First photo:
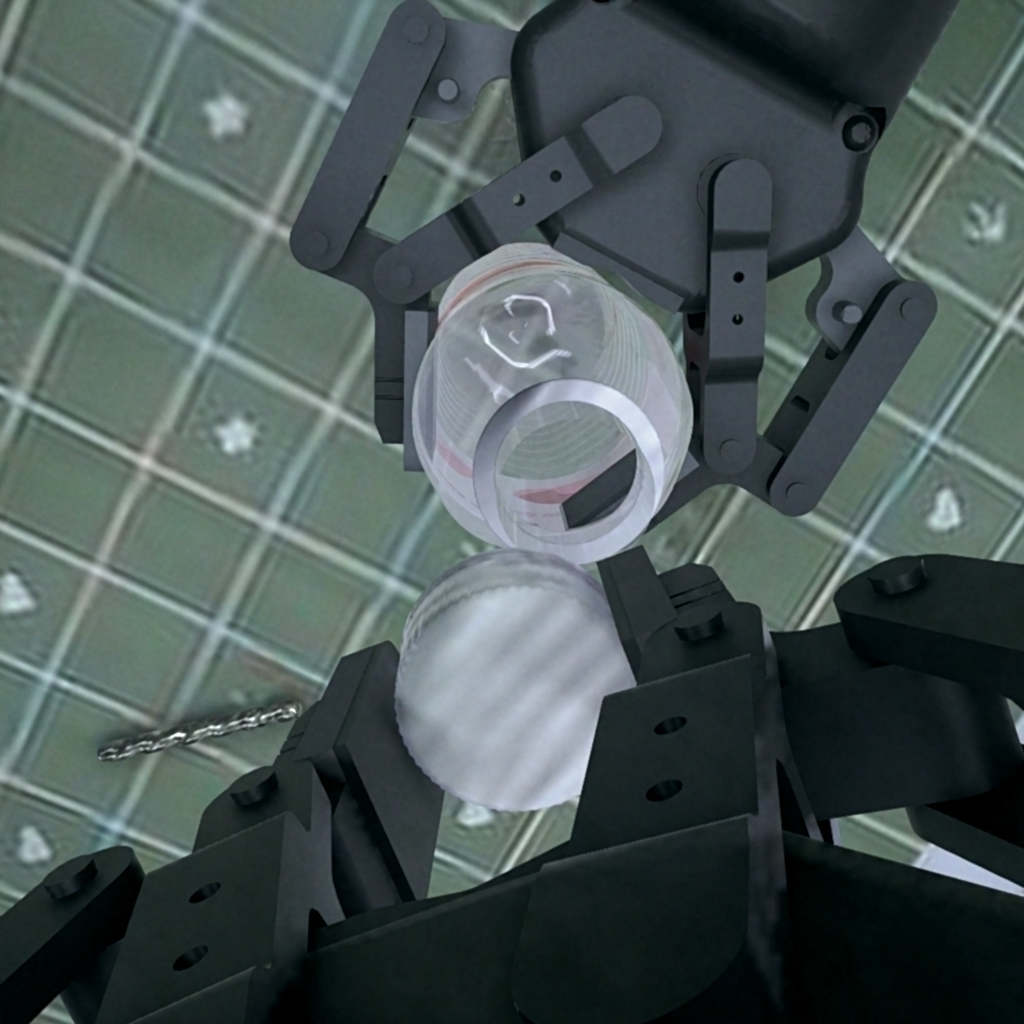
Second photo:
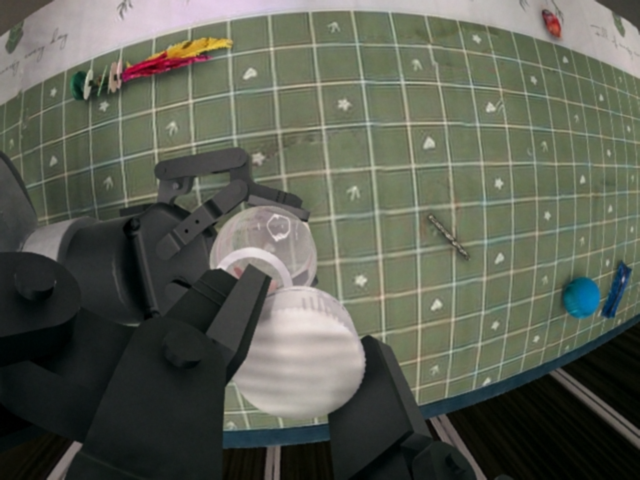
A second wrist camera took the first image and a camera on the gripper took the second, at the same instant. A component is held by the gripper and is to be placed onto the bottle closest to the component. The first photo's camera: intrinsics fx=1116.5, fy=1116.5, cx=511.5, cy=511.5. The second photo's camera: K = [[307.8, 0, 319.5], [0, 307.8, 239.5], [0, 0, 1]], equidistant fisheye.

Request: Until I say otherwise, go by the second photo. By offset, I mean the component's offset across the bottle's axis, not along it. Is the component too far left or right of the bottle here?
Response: right
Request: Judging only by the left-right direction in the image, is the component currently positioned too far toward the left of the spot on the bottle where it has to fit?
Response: No
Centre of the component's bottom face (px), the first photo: (514, 654)
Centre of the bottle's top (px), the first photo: (568, 474)
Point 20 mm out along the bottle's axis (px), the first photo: (578, 507)
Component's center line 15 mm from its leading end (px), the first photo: (518, 702)
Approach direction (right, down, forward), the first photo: [-0.03, -0.29, 0.96]
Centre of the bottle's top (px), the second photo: (252, 288)
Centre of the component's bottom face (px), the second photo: (297, 340)
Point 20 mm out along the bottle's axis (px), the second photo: (244, 306)
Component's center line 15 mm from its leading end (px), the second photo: (298, 370)
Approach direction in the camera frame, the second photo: [-0.08, -0.16, 0.98]
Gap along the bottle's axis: 43.6 mm
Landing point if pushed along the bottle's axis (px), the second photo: (295, 289)
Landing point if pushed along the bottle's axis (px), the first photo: (507, 553)
